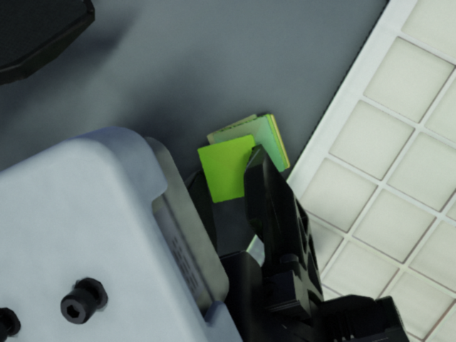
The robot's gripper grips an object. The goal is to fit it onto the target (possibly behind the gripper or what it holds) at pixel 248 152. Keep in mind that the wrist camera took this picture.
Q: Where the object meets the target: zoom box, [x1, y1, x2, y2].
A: [160, 90, 330, 260]
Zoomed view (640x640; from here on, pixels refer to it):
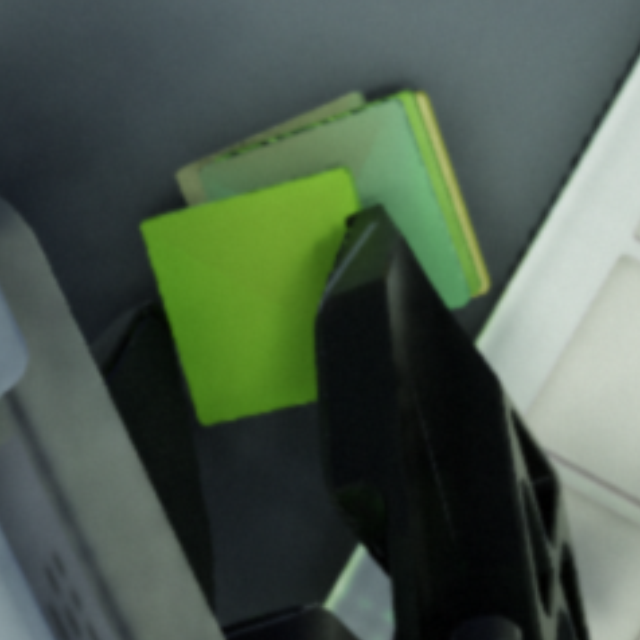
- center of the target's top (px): [332, 236]
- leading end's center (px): [276, 295]
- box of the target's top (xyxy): [194, 96, 472, 368]
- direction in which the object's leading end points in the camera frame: [0.23, -0.21, 0.95]
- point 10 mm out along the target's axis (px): [318, 252]
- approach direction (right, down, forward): [0.20, -0.23, 0.95]
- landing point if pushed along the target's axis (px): [281, 290]
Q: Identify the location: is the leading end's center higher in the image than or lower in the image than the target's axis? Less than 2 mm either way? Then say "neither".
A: lower
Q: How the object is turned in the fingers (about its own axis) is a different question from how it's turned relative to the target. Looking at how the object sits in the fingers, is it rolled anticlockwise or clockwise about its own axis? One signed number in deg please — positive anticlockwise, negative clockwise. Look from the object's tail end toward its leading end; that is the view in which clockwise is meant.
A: -6
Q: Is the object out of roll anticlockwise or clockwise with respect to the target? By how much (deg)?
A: 4° clockwise
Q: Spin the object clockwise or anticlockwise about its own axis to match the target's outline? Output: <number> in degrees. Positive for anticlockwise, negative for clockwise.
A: 4
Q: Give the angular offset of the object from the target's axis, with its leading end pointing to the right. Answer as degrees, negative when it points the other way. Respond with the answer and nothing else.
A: 2
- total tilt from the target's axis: 2°
